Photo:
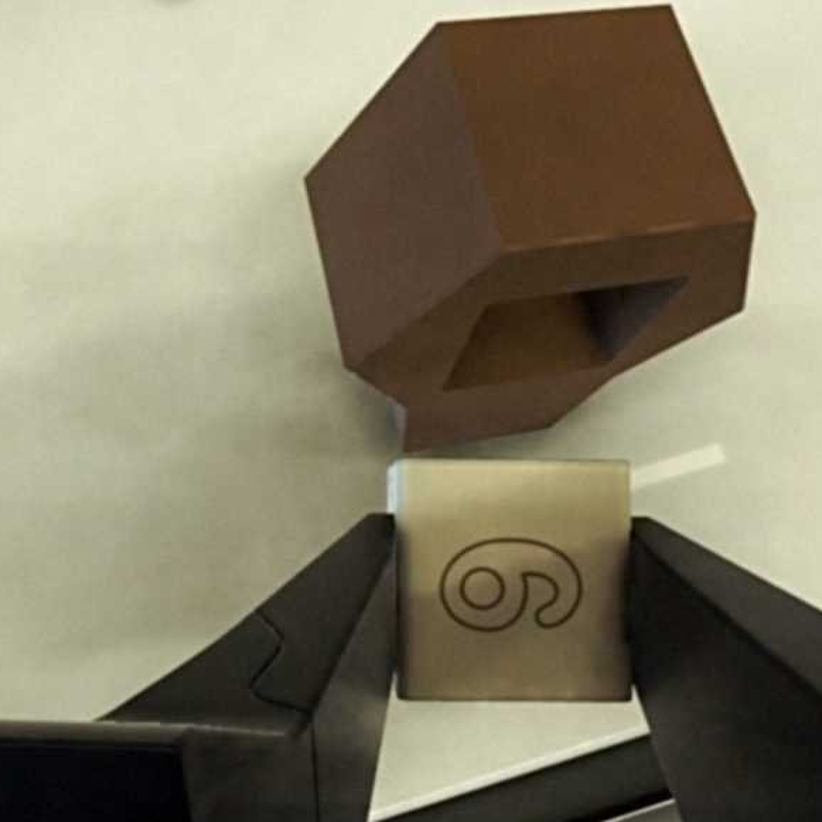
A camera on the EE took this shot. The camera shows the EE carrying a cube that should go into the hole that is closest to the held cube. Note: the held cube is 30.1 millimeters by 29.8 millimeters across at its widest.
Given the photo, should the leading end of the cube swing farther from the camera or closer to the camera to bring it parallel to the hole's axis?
farther
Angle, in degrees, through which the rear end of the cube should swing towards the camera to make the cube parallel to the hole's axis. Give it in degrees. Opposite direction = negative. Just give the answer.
9
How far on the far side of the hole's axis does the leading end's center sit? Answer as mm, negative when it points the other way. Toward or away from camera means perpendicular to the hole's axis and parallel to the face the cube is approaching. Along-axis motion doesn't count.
-12
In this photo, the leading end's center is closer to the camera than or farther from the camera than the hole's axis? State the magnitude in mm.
12 mm closer
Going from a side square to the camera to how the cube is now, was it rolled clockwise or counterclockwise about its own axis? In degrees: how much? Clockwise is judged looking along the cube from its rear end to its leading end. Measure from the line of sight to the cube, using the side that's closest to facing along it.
10 deg clockwise
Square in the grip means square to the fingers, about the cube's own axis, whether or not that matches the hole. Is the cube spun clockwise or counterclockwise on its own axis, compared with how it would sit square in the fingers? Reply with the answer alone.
clockwise
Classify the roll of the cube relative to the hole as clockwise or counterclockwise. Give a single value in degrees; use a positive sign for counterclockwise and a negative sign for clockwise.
6
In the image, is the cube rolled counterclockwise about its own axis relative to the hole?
yes
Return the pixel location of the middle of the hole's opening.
[554, 339]
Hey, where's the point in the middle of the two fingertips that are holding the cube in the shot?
[488, 549]
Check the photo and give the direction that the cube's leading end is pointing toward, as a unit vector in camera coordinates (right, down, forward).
[0.01, -1.00, 0.07]
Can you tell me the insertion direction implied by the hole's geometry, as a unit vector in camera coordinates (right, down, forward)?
[-0.20, -0.94, 0.28]
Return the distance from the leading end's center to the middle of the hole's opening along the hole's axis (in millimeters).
21
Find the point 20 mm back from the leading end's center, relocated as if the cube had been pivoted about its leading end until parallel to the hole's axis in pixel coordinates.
[531, 601]
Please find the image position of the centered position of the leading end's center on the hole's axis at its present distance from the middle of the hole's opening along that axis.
[590, 457]
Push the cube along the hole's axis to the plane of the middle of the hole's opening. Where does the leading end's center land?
[460, 338]
